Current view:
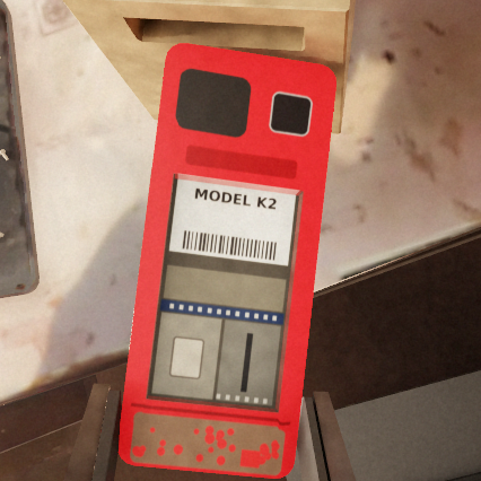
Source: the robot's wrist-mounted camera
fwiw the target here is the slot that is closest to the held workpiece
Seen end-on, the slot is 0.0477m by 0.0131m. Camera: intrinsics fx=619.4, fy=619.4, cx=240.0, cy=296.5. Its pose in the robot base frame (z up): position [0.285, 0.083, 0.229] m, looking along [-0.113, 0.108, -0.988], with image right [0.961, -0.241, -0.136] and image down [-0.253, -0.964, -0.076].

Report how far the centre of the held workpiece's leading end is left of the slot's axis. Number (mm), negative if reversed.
-10.7
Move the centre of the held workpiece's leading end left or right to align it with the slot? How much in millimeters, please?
Left, 10.7 mm
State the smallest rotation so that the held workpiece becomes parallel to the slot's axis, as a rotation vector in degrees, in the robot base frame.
[-1, 0, 0]
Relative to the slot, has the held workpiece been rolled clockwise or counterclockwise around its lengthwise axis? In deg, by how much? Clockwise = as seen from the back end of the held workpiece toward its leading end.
Clockwise, 13.7 deg
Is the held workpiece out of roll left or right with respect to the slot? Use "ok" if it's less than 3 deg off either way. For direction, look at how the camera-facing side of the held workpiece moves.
Right
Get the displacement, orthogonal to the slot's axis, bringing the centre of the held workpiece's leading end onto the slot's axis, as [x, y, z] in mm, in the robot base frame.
[-8.1, 3.2, 10.3]
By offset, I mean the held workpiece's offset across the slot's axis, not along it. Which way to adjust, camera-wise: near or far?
Near.
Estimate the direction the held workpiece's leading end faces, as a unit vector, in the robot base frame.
[0.36, 0.93, 0.01]
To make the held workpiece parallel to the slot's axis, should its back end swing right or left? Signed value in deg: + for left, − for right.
+0.6
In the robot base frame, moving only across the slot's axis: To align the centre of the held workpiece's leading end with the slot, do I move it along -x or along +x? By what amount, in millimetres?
-x, 8.1 mm
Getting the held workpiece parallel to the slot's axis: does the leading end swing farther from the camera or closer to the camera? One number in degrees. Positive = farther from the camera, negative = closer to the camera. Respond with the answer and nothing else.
+0.7
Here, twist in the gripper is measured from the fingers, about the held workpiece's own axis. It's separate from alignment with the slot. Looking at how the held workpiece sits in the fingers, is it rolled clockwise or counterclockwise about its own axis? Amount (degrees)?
Clockwise, 0.7 deg
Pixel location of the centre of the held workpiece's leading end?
(251, 63)
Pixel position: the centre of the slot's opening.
(216, 34)
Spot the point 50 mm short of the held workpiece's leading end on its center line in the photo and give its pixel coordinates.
(230, 238)
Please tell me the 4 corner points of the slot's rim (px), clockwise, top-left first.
(122, 17), (304, 26), (305, 51), (137, 41)
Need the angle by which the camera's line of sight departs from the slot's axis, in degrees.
64.2 deg
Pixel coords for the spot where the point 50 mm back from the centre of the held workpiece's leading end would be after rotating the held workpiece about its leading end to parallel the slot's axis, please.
(229, 238)
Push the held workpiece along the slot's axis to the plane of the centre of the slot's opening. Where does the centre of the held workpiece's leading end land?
(252, 54)
